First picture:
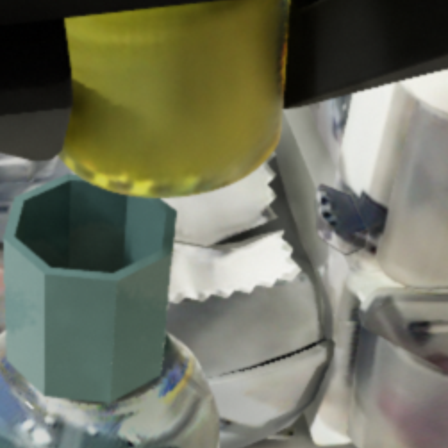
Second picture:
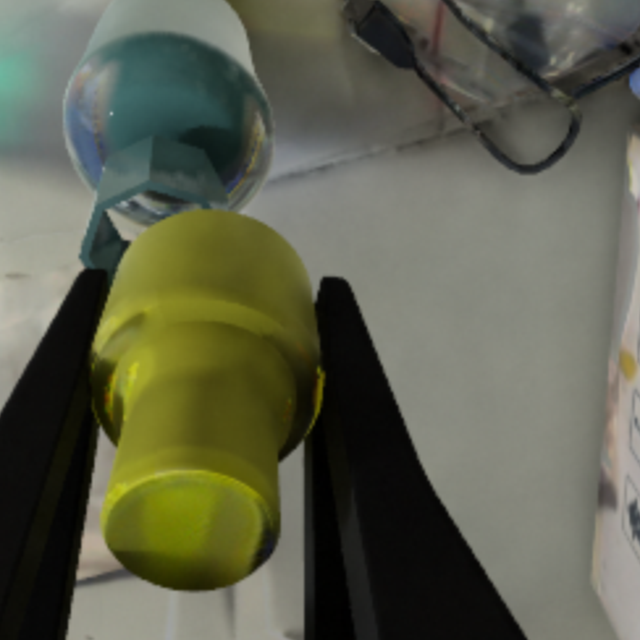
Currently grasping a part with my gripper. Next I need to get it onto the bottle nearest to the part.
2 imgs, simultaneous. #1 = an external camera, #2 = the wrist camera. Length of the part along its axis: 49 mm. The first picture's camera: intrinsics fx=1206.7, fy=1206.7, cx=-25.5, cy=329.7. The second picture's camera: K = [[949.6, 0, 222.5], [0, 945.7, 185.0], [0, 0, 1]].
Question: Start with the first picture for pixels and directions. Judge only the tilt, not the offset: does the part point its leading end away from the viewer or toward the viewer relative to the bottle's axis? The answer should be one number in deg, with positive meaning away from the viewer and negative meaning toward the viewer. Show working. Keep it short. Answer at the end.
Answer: Leading end at (163, 134)
10 mm back along its center line: (162, 63)
If it were straight, that would be at (168, 63)
The difference has a component of 0.3 px away from the viewer
At about 4.31 px/mm, that's 0.3 / 4.31 = 0.1 mm
Its back end leans asin(0.1 / 10) = 1° that way, so its leading end points toward the viewer
=> -1
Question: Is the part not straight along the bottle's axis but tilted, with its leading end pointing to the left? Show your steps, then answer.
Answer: Leading end at (163, 134)
10 mm back along its center line: (162, 63)
If it were straight, that would be at (168, 63)
The difference has a component of 6.1 px to the left
At about 8.48 px/mm, that's 6.1 / 8.48 = 0.7 mm
Its back end leans asin(0.7 / 10) = 4° that way, so its leading end points to the right
=> No
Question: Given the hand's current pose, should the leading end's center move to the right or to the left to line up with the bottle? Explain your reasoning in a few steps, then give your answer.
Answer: Leading end at (163, 134), bottle at (91, 224)
Gap along the axis ≈ 13.9 mm
Pushed straight on, it lands at (156, 222)
Its miss has a component of 64.6 px to the right
Scale that way ≈ 7.6 px/mm
Offset = 64.6 / 7.6 = 8.5 mm
=> Left
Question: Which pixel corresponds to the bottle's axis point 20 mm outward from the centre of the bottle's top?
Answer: (95, 93)
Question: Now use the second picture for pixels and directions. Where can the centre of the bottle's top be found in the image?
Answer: (155, 251)
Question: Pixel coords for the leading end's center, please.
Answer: (212, 300)
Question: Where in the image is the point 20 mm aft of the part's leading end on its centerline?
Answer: (205, 375)
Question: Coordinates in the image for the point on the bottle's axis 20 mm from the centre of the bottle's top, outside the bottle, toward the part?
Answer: (150, 314)
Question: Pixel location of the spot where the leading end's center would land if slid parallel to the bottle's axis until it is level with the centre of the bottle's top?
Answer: (210, 258)
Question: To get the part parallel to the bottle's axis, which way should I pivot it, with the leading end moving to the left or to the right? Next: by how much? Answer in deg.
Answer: 4° left
